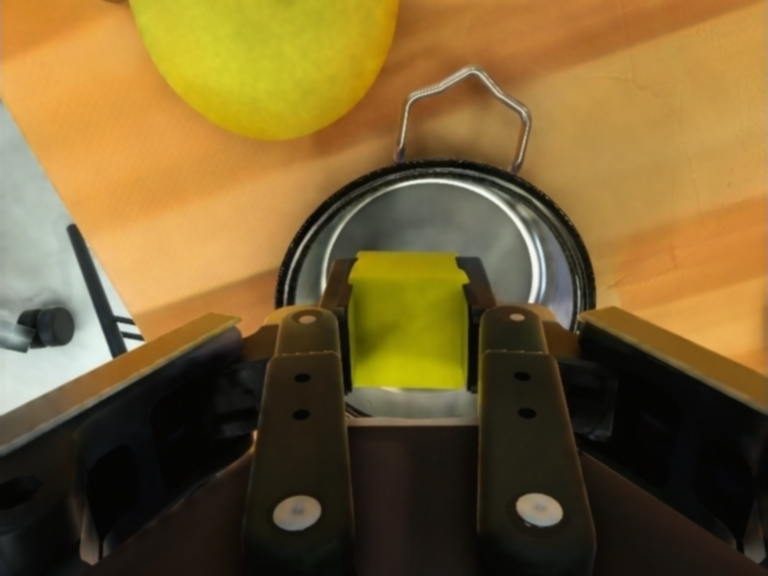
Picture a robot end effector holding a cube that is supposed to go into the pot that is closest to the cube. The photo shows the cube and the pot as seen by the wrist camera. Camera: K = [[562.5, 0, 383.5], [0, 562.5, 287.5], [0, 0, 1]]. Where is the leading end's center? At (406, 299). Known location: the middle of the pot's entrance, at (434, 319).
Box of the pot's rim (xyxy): [281, 165, 589, 443]
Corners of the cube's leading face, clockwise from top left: (357, 250), (458, 252), (453, 346), (357, 344)
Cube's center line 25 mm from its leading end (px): (407, 329)
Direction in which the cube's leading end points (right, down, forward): [0.03, -0.28, 0.96]
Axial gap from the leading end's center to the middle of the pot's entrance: 7.1 mm
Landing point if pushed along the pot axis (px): (406, 289)
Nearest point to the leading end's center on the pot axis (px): (436, 330)

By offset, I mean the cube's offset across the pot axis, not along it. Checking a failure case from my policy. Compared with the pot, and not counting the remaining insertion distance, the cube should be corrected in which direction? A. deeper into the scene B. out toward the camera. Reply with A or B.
A

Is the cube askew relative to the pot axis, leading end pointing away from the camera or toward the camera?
Away

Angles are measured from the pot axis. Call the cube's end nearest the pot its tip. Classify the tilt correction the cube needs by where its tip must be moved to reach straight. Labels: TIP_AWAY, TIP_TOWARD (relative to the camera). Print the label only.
TIP_TOWARD

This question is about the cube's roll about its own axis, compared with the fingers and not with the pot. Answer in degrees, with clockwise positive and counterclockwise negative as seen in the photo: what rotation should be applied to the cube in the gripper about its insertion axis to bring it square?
-2°

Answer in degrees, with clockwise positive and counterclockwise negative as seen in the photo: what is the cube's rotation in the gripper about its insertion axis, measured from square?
+2°
